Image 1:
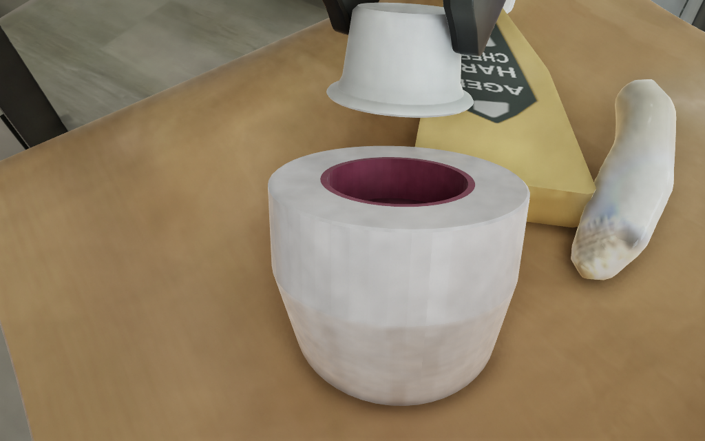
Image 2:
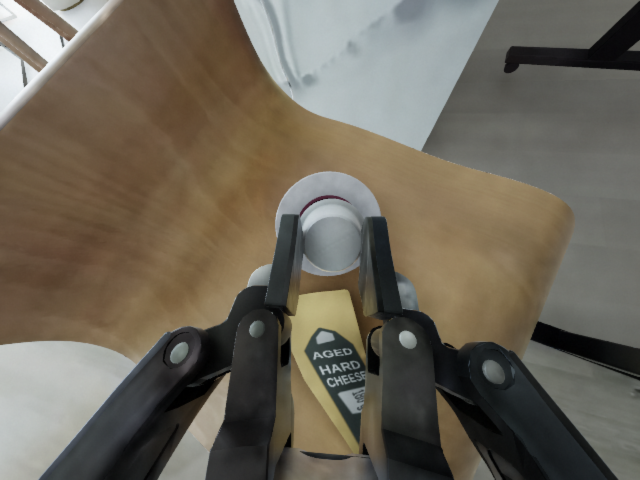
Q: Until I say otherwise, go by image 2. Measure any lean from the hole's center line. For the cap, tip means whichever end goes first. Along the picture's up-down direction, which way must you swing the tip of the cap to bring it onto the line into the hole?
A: Upward

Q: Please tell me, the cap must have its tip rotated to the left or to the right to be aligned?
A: To the left.

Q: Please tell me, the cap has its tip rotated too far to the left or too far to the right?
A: Too far to the right.

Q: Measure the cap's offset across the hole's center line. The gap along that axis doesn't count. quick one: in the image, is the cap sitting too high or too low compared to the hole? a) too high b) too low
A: a
